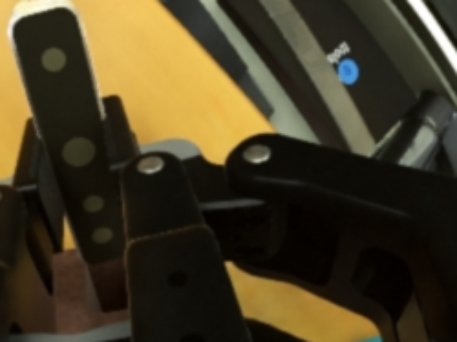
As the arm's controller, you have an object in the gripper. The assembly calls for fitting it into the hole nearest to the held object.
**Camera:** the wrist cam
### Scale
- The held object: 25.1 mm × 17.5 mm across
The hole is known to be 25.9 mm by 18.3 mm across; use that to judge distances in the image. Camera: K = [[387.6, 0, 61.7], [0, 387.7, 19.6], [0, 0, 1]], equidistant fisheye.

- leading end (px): (103, 237)
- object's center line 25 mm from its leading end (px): (87, 181)
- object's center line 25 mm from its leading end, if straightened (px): (87, 181)
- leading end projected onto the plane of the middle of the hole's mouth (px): (110, 264)
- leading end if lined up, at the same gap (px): (105, 255)
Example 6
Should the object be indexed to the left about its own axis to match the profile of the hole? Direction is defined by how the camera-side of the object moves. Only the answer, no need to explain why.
yes
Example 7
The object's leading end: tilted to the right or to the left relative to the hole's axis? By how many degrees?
1 deg right
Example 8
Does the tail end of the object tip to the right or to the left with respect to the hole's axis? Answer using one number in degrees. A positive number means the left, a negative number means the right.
1
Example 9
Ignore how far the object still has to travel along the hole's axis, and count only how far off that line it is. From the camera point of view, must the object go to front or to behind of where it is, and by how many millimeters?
To front, 8 mm
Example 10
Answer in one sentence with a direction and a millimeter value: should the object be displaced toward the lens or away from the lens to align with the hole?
It should be displaced 8 mm toward the lens.
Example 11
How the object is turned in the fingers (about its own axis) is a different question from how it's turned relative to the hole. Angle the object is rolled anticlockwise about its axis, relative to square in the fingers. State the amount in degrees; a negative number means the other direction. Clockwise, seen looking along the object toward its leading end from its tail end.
6
